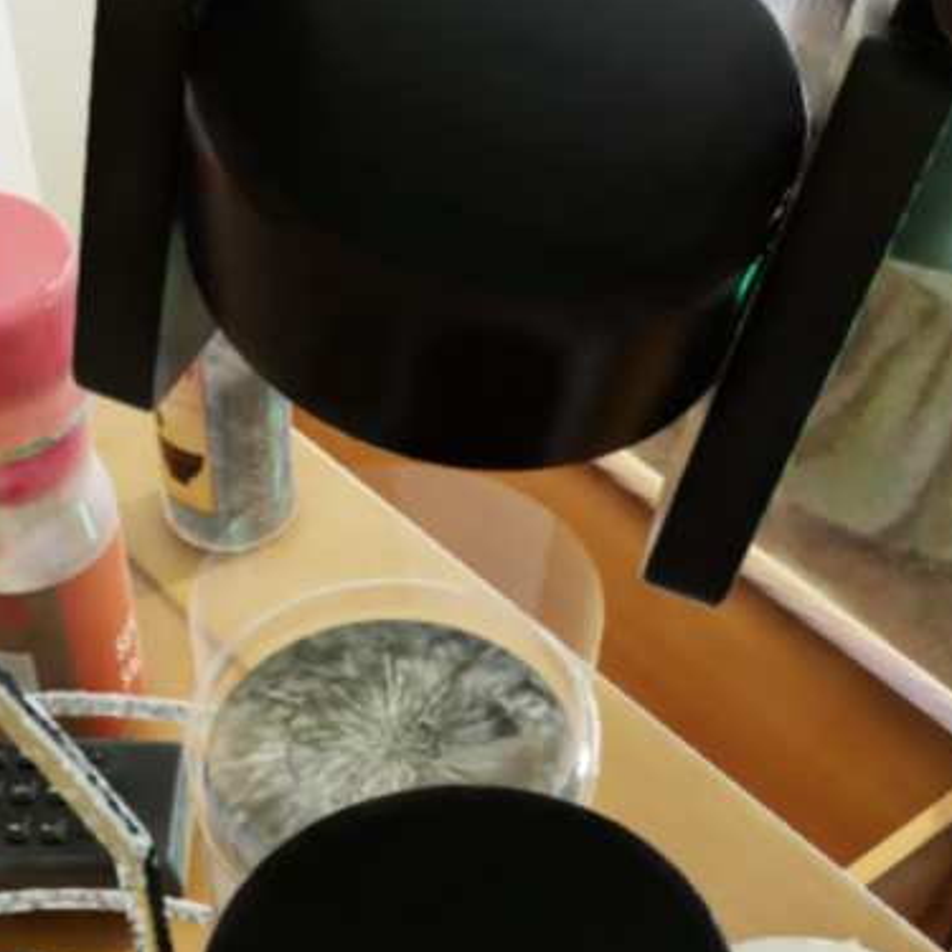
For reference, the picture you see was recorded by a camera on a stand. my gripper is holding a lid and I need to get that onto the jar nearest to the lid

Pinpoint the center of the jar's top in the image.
(391, 718)
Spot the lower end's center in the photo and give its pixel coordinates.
(469, 242)
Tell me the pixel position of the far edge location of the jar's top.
(400, 570)
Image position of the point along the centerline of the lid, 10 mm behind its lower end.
(498, 110)
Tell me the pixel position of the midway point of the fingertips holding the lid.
(411, 470)
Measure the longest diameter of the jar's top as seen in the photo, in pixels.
420 px
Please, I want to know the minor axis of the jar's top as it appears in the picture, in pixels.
313 px
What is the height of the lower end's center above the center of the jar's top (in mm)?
44.8 mm
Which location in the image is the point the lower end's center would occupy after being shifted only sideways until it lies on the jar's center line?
(404, 280)
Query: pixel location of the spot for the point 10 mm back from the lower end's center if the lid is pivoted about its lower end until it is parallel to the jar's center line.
(479, 96)
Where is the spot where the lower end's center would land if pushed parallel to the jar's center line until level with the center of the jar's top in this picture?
(440, 685)
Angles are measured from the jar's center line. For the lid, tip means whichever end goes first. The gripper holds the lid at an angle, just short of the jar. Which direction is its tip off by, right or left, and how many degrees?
Left, 7.9 degrees
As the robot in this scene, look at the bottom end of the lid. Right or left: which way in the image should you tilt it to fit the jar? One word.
right
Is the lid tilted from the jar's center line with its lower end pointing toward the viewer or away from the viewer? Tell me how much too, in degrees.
Away, 8.4°
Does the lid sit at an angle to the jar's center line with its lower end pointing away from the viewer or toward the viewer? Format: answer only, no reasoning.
Away
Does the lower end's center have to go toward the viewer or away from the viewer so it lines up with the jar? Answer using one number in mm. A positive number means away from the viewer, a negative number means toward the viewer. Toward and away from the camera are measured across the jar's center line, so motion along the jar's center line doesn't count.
-4.8
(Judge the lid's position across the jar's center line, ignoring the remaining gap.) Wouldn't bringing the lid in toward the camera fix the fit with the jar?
Yes
